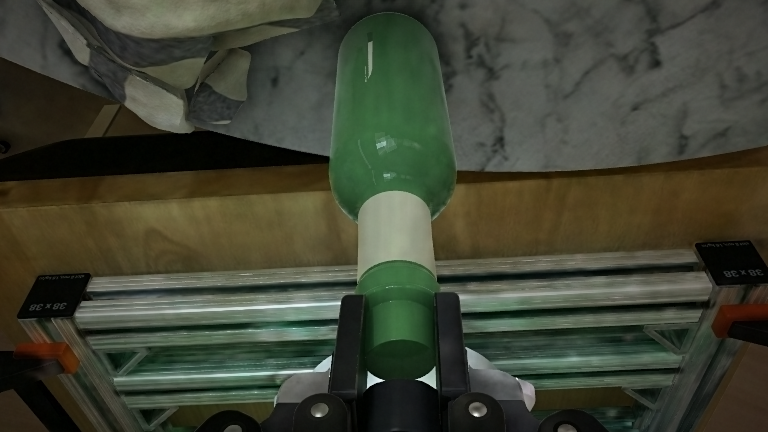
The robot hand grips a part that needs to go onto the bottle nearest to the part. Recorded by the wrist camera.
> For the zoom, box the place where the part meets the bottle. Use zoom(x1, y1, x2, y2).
zoom(320, 272, 480, 432)
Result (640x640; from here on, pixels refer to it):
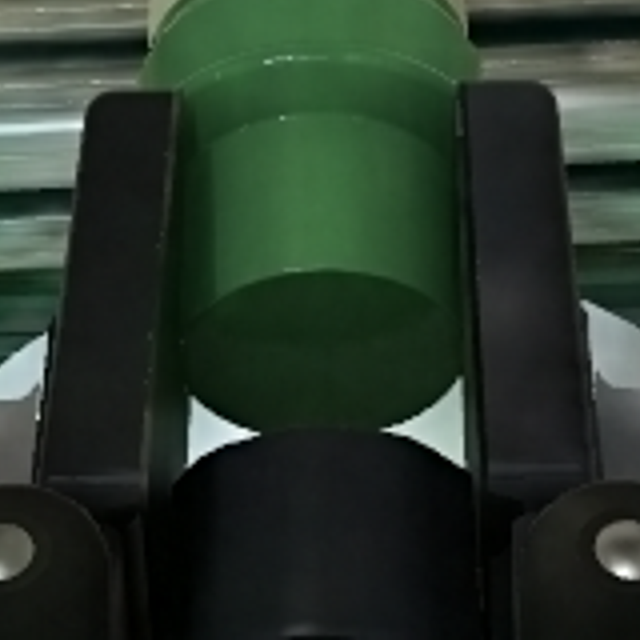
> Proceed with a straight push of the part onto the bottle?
No. Shift the part 3.1 mm towards the camera. Then push it straight on.
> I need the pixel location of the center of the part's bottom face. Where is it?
(326, 521)
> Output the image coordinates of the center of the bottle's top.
(321, 359)
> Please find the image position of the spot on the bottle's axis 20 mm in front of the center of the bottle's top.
(333, 628)
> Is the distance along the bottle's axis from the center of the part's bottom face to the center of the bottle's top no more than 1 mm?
No
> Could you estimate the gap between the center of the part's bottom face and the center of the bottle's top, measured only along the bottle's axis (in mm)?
10.6 mm
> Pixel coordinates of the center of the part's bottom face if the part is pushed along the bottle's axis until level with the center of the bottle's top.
(320, 385)
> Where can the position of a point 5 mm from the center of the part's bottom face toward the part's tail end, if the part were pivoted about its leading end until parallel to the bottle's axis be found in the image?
(329, 590)
